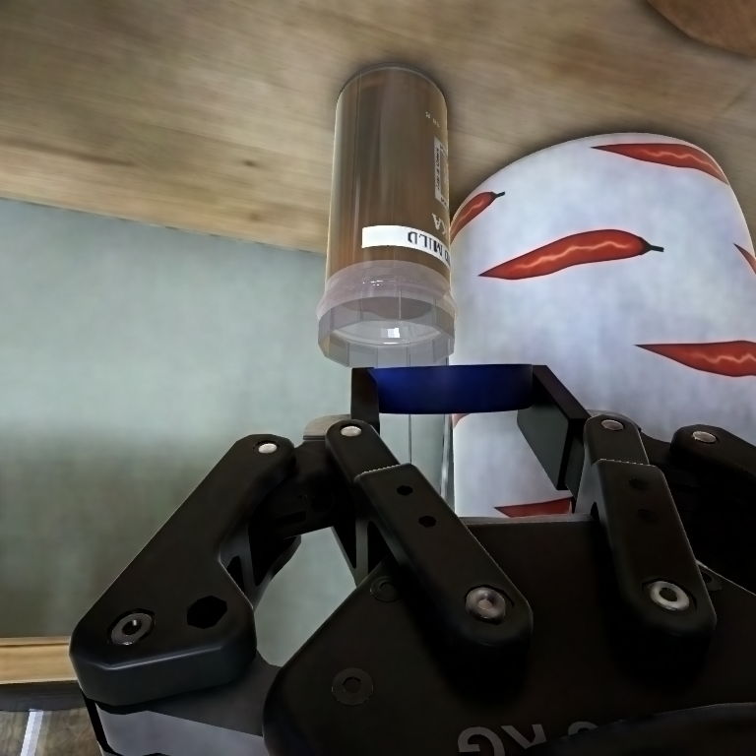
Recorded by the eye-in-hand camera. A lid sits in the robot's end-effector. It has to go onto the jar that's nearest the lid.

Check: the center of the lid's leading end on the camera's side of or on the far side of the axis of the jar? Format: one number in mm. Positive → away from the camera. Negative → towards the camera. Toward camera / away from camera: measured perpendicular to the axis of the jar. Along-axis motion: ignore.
-4.9

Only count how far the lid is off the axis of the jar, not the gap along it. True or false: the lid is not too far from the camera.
True

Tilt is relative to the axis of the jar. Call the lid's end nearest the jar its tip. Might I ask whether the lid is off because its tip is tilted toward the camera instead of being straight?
Yes

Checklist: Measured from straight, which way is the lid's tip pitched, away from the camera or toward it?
The tip is pitched 20° toward the camera.
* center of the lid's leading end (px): (447, 366)
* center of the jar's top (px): (386, 348)
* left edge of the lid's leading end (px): (365, 369)
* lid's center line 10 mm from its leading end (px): (448, 399)
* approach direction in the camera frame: [0.01, -0.94, 0.34]
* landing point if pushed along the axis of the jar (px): (446, 340)
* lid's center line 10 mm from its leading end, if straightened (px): (448, 397)
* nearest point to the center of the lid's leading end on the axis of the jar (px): (386, 373)
